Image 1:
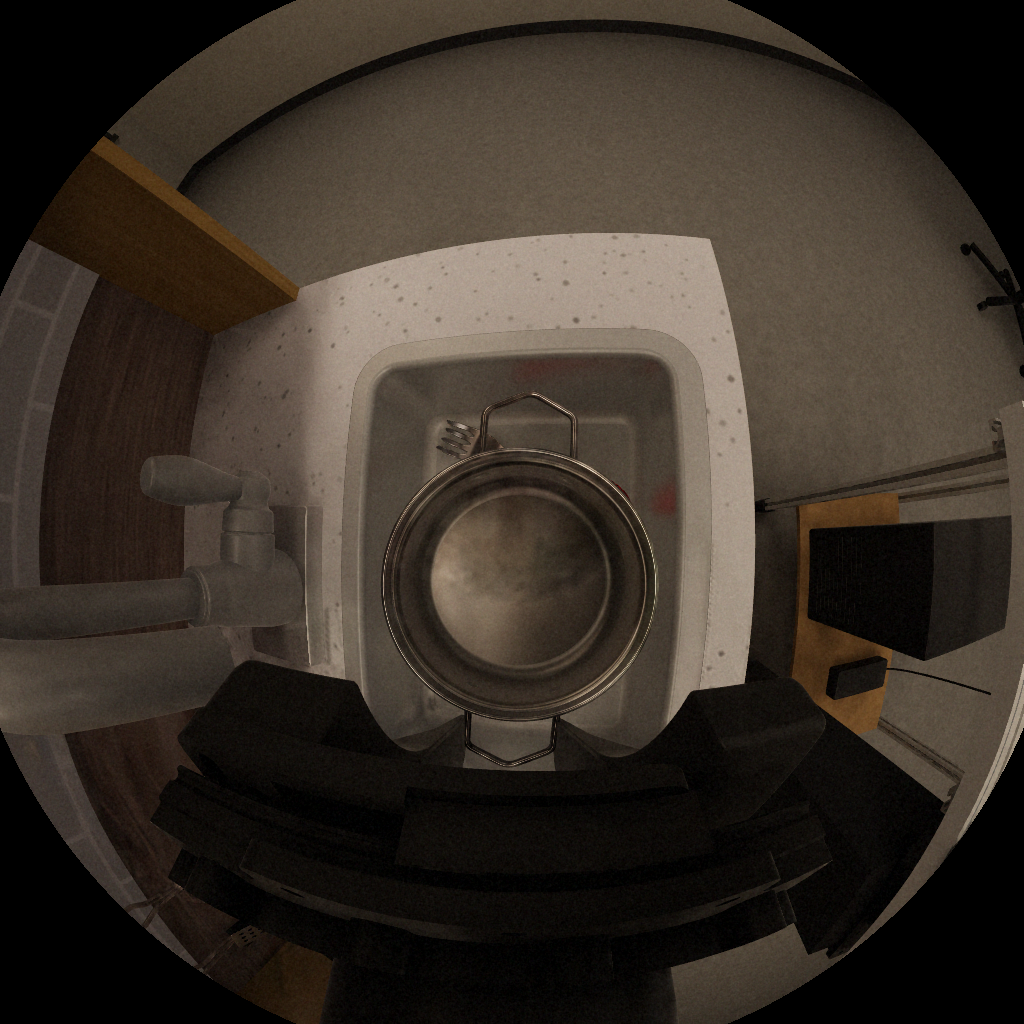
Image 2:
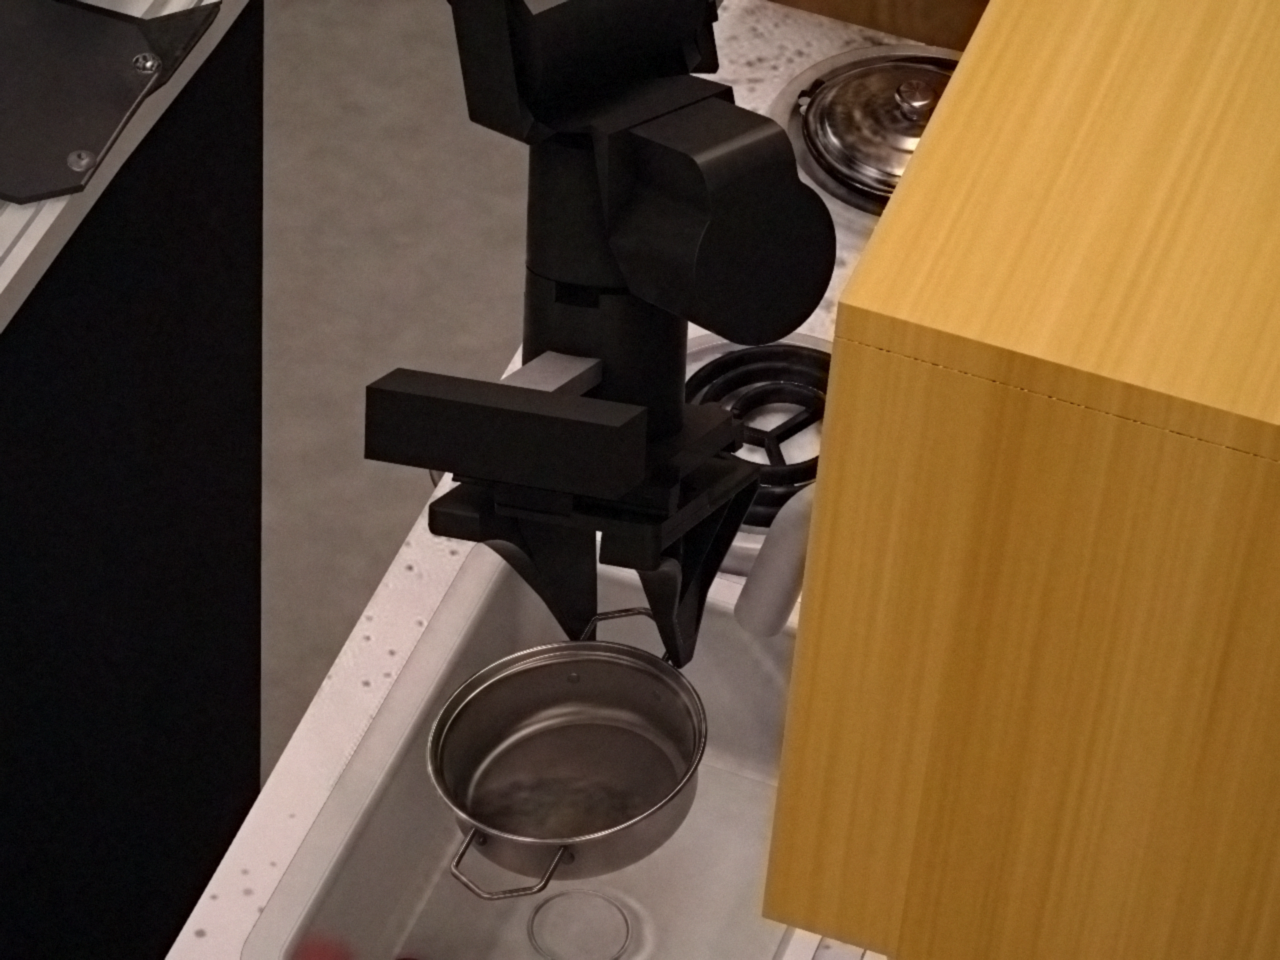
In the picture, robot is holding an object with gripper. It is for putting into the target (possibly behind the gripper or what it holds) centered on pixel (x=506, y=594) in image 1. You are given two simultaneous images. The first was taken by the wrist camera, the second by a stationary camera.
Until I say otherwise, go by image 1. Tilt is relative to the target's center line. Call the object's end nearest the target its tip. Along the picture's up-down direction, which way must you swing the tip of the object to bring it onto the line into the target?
Upward
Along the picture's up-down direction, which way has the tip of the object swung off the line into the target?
Downward
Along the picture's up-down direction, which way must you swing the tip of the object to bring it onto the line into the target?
Upward
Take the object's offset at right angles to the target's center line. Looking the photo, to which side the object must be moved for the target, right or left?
Left
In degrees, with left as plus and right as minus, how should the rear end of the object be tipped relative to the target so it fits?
+10°
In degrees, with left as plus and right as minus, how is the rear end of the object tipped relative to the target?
-10°
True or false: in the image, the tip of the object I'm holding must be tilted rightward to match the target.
True
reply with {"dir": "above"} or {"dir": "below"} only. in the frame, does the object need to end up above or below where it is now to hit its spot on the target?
{"dir": "below"}
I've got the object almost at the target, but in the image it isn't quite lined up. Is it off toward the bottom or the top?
top
